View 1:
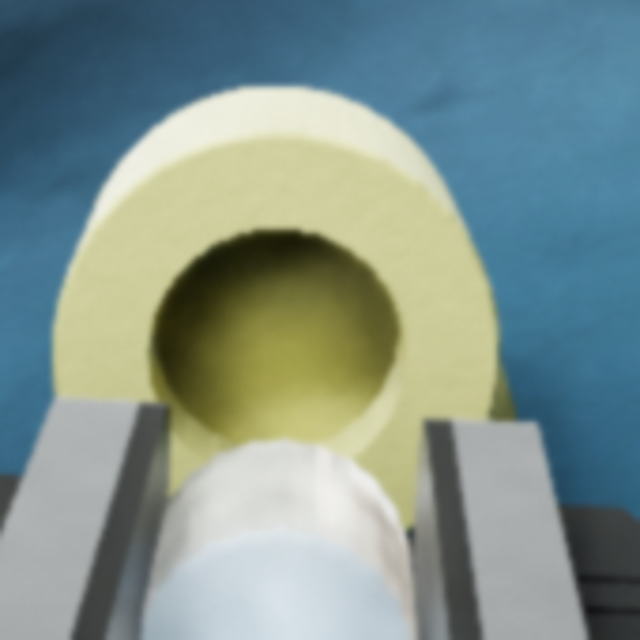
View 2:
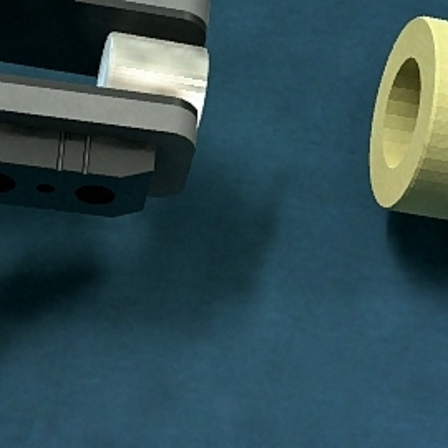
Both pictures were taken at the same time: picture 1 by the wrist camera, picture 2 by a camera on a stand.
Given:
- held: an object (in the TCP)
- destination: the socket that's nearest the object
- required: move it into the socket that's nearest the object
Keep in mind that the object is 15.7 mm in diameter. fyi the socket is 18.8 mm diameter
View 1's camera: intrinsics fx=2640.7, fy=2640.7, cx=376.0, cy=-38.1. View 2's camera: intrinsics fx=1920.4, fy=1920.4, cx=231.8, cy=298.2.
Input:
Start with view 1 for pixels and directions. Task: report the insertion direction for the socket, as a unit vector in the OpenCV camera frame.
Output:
[-0.04, -0.07, 1.00]
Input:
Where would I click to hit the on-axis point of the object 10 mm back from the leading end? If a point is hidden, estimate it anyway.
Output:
[276, 623]
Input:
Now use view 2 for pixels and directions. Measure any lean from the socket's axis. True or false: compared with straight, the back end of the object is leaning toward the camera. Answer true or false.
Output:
false
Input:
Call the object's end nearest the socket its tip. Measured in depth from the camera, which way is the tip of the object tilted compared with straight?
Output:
Toward the camera
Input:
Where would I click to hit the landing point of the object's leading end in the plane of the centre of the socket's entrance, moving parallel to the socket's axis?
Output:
[390, 129]
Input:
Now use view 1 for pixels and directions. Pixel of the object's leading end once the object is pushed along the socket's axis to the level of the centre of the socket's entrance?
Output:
[276, 429]
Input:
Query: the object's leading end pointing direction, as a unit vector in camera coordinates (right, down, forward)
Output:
[-0.02, -0.11, 0.99]
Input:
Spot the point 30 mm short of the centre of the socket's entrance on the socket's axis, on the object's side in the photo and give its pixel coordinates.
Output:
[279, 460]
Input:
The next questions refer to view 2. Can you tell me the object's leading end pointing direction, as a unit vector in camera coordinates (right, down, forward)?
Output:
[0.97, 0.15, 0.18]
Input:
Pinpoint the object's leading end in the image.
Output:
[198, 95]
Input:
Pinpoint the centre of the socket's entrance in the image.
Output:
[401, 112]
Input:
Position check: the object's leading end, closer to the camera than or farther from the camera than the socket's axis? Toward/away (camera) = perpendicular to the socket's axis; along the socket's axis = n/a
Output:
farther
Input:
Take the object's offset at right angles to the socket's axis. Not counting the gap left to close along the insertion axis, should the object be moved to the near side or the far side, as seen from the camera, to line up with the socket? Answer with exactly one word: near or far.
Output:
near
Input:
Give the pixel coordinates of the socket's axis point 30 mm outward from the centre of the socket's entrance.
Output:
[230, 81]
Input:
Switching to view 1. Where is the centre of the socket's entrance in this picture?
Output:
[277, 356]
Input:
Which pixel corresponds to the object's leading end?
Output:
[279, 564]
